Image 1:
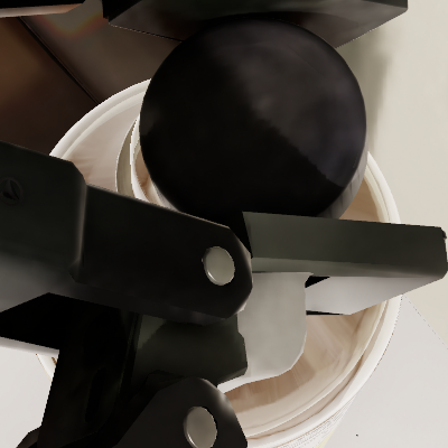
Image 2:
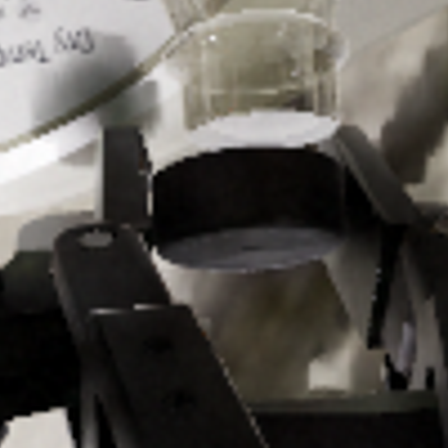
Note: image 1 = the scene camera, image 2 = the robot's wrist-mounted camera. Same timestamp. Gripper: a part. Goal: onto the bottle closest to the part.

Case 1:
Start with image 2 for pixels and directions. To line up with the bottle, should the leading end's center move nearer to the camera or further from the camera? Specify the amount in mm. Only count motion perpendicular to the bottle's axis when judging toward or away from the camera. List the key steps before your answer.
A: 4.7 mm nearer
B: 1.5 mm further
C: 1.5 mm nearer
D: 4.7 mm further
Image 2: leading end at (246, 178), bottle at (263, 133)
Image 1: leading end at (257, 146), bottle at (217, 148)
Let g be the gap along the axis, d the offset away from image 2's camera, and s the offset to the right in image 2
s ≈ -3.1 mm
In image 2 it looks 6.7 mm out along the axis: 0.97 g + 0.25 d = 6.7
In image 1 it looks 5.5 mm across the axis (right is positive): 0.93 d - 0.37 s = 5.5
Solving: g = 5.7 mm, d = 4.7 mm
Answer: A
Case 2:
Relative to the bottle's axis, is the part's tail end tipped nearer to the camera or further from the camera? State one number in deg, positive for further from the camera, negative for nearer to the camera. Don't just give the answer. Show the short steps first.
If it were straight, the part would be seen about 78° from end-on
It's seen about 72° from end-on
Its tail end leans 78 - 72 = 6° nearer to the camera, so its leading end points further from the camera
Answer: -6
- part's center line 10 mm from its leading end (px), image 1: (252, 125)
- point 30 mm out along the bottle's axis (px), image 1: (221, 72)
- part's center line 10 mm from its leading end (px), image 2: (250, 240)
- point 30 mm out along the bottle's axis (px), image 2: (277, 330)
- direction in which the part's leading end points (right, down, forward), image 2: [-0.02, -0.92, 0.40]
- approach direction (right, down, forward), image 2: [-0.04, -0.95, 0.30]
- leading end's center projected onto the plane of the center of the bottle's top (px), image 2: (243, 142)
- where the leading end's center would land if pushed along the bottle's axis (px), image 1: (255, 159)
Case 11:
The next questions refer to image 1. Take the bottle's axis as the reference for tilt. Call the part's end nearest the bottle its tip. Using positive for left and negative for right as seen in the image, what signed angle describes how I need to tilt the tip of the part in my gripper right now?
6°
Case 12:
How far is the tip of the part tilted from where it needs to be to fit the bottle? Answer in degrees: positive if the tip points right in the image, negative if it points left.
+6°
